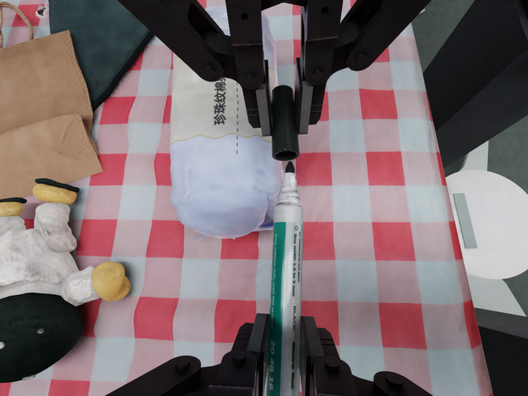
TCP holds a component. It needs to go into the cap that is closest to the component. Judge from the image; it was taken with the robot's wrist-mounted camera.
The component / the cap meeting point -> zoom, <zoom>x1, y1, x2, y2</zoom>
<zoom>230, 110, 330, 210</zoom>
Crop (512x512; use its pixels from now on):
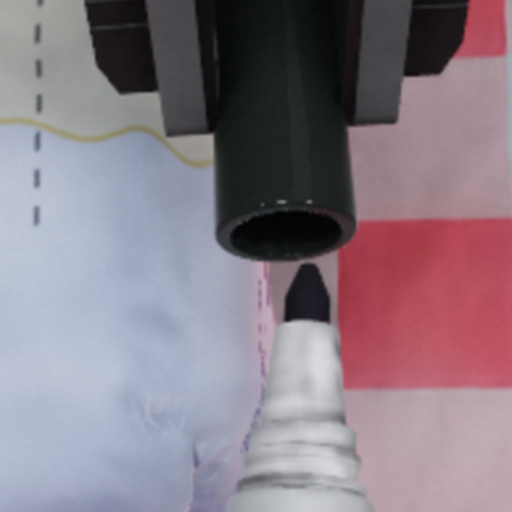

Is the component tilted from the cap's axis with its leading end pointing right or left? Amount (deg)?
right, 5°

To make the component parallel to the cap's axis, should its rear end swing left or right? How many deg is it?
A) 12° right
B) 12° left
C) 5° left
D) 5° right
D

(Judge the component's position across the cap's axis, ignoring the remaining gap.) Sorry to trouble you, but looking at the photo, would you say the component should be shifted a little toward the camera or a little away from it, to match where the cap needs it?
away

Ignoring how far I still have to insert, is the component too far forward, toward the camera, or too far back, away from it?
It's too far forward.

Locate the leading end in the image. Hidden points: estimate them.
(308,264)

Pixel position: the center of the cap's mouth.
(286,235)

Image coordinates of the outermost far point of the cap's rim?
(287,256)

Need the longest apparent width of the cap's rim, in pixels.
111 px

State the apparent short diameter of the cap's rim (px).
45 px

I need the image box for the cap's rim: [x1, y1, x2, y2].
[230, 211, 342, 256]

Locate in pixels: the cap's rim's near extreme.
(284,211)

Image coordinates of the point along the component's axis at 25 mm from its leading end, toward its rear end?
(301,486)

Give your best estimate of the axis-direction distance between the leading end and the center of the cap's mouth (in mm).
6 mm

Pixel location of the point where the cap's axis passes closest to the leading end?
(288,280)

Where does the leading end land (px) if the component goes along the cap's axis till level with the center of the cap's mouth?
(305,218)
